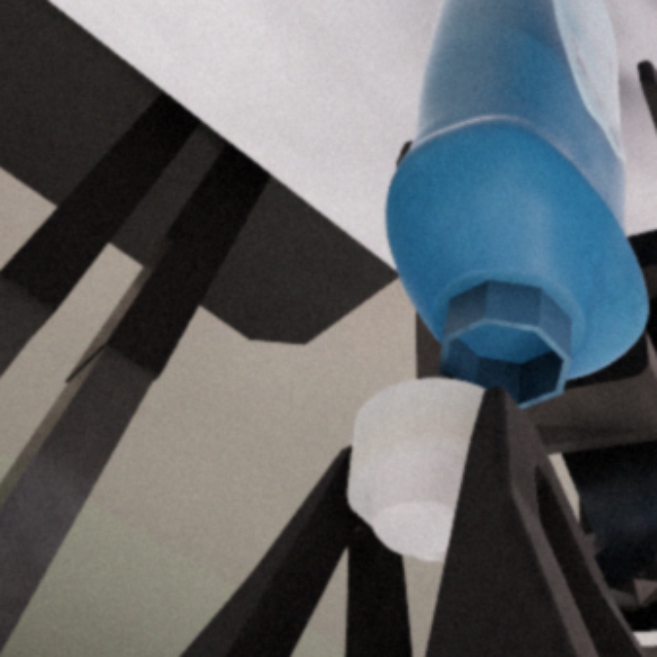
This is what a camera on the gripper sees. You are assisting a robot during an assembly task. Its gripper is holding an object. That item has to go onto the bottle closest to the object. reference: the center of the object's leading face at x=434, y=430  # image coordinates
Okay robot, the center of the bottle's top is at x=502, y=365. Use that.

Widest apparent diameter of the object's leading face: 160 px
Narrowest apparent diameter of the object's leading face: 99 px
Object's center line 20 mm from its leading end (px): x=437, y=530
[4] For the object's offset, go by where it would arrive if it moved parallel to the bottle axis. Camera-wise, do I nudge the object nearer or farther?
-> nearer
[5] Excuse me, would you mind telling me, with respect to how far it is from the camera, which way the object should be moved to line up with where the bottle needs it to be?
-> Nearer the camera
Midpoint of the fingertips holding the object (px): x=436, y=437
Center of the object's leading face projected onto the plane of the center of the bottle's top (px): x=440, y=394
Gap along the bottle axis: 8.6 mm
